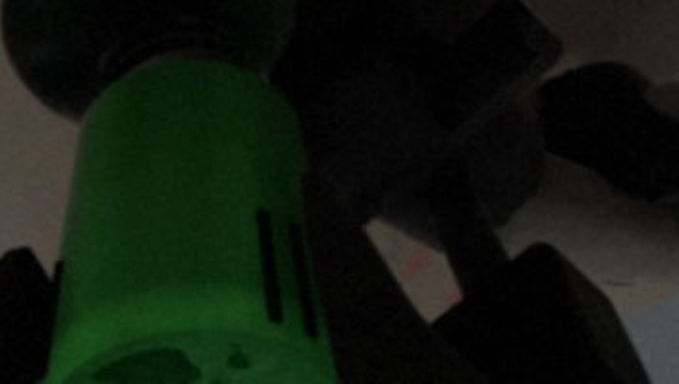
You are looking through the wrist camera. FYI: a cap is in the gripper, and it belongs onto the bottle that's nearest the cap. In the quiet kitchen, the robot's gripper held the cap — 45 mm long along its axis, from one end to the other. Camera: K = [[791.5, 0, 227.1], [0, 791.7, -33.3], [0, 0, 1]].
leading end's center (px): (189, 148)
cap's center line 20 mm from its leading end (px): (191, 247)
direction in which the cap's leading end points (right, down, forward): [-0.06, -0.50, 0.87]
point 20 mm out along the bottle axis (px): (205, 197)
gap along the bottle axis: 10.9 mm
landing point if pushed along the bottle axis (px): (177, 103)

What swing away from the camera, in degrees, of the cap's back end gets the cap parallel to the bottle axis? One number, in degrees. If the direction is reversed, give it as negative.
+5.6

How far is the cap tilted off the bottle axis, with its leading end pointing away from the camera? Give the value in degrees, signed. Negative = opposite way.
+5.6

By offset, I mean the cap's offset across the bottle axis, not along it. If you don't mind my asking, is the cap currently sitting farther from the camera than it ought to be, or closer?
closer

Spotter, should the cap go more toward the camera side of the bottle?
No
